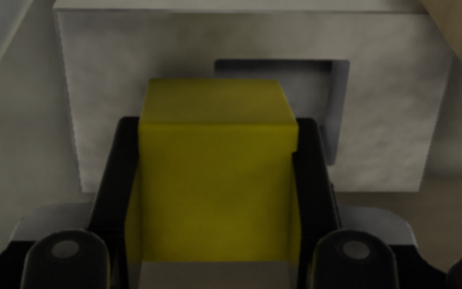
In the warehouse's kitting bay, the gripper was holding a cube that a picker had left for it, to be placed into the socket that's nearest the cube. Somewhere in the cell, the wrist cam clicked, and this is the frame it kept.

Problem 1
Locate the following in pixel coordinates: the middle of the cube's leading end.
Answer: (212, 138)
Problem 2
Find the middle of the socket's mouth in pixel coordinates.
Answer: (278, 115)
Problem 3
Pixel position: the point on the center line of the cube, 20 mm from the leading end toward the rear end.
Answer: (215, 174)
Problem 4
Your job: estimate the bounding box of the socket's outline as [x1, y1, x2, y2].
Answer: [212, 58, 350, 166]
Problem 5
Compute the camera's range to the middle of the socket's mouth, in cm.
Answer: 15.6 cm
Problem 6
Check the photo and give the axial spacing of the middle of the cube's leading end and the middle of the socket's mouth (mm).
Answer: 6.0
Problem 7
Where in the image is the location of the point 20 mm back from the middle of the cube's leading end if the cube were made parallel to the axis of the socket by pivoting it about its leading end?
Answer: (213, 194)
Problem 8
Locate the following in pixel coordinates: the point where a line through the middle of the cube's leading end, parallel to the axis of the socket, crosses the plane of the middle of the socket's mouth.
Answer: (212, 123)
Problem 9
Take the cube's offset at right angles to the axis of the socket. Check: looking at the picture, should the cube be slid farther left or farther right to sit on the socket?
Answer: Farther right
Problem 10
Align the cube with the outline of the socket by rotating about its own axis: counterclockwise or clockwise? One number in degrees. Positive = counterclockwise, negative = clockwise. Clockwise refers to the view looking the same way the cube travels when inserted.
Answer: 0.9
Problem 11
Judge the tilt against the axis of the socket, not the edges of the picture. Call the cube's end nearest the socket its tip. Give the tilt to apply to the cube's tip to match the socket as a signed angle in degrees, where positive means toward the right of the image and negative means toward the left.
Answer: +2.9°
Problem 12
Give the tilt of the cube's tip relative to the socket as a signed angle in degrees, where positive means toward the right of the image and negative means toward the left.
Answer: -2.9°
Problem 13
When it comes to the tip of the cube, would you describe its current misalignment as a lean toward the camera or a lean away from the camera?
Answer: Away
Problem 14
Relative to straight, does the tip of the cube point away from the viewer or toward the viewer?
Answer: away
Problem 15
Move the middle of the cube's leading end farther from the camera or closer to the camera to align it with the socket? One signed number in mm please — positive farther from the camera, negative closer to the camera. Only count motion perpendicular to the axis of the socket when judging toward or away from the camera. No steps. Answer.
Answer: -0.6
